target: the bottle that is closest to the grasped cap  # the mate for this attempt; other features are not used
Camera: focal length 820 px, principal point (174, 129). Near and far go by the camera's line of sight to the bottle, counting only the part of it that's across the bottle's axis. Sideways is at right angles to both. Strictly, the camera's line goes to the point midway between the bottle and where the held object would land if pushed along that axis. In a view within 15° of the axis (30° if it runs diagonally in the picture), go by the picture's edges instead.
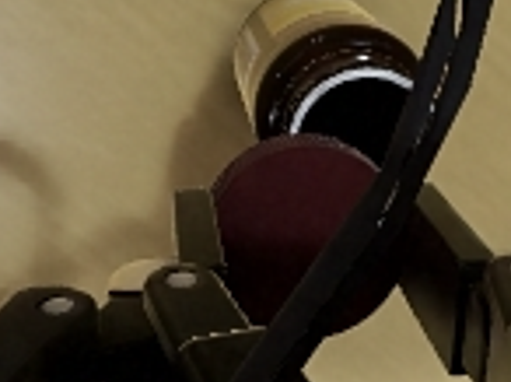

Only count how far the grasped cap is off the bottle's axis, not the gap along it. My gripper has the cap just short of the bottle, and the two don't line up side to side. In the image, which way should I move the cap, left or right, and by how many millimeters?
Right, 21.4 mm

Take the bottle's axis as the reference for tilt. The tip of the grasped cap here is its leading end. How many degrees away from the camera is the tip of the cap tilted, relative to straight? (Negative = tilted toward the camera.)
5.6°

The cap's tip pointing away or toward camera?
away

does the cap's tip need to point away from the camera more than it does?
no
